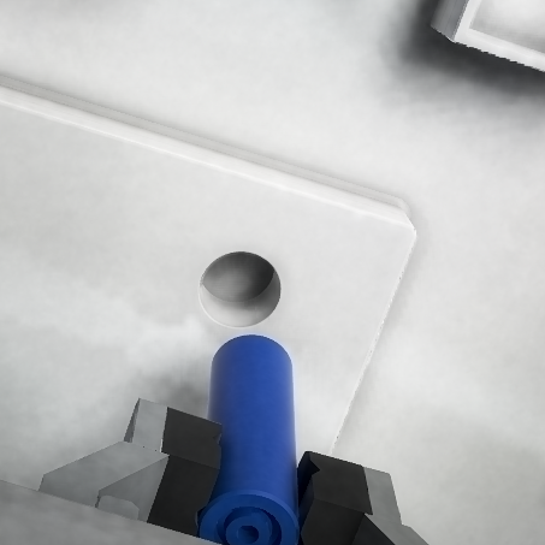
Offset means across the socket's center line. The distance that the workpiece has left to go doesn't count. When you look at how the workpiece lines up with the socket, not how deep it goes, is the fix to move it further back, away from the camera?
No
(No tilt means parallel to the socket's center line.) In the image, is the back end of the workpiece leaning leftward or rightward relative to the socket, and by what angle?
Leftward, 5°
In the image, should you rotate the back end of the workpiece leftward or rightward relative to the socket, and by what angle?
Rightward, 5°
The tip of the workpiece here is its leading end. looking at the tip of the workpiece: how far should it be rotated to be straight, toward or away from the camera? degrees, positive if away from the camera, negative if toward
+4°
